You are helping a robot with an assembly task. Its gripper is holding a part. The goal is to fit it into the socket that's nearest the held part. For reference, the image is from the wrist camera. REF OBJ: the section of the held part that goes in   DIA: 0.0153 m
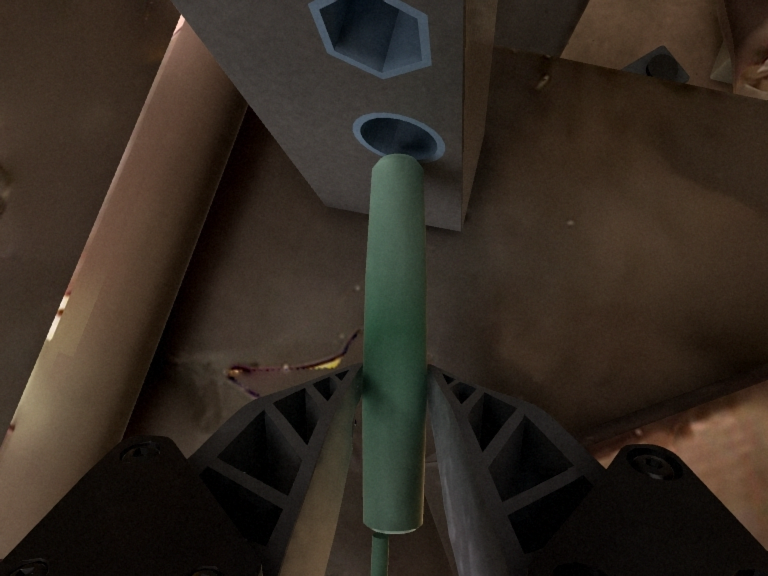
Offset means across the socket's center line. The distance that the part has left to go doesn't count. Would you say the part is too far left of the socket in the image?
No

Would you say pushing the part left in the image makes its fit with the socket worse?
No

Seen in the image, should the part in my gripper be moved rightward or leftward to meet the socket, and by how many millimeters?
Leftward, 1.1 mm

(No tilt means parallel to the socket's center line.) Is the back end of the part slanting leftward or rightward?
It slants rightward.

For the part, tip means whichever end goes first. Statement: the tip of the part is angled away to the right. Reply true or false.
false

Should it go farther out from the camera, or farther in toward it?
Farther in toward the camera, 8.8 mm.

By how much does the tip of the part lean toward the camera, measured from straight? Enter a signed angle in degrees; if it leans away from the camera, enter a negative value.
-2.4°

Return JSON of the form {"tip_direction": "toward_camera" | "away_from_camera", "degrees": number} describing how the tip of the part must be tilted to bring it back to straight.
{"tip_direction": "toward_camera", "degrees": 2.4}
